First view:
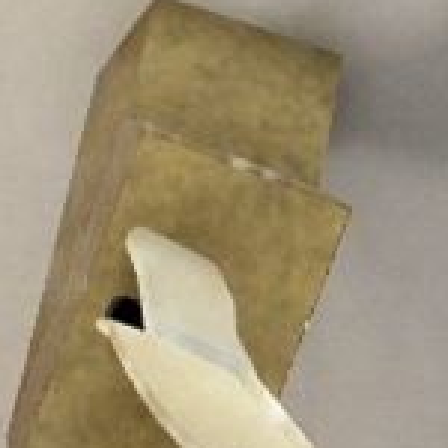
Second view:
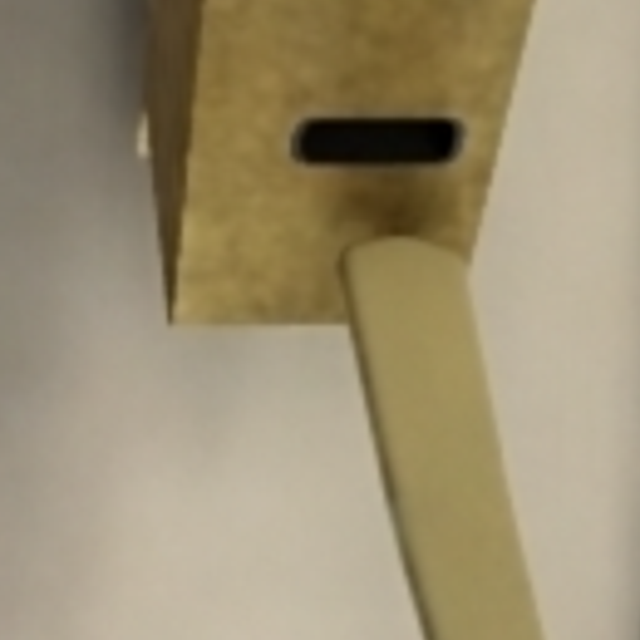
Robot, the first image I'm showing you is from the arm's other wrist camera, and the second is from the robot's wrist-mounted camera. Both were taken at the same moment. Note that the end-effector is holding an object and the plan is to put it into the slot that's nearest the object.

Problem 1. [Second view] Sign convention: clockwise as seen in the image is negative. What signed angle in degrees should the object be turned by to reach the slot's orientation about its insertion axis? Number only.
6
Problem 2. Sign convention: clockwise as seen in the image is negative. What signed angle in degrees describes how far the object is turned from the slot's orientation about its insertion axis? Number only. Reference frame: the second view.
-6
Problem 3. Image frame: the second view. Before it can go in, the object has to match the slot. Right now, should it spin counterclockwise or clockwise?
counterclockwise
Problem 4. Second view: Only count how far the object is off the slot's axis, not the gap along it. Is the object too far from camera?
Yes
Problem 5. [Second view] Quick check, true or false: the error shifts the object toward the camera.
False
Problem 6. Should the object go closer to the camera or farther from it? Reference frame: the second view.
Closer
